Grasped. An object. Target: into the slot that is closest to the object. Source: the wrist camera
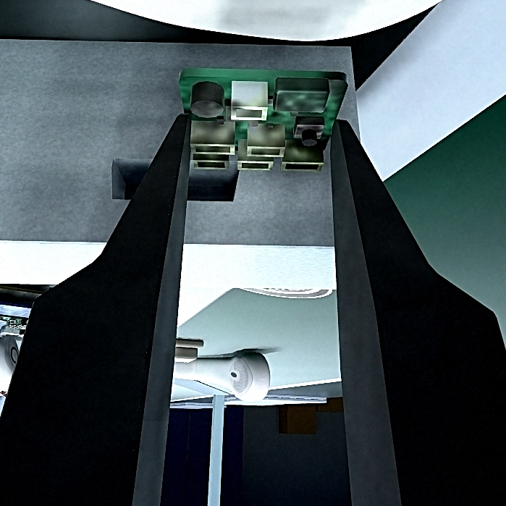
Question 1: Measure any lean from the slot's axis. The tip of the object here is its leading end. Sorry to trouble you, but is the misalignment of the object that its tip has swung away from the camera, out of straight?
Yes
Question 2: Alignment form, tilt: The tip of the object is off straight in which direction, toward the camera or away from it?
The tip is off straight by 2° away from the camera.
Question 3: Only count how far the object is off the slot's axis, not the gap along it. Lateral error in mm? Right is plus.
16.7 mm
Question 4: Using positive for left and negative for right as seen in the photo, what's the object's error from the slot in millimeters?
-16.7 mm
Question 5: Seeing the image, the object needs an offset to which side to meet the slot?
The left
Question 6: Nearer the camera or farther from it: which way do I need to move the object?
Farther from it.
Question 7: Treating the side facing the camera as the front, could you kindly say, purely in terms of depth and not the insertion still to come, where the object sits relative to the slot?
In front of it
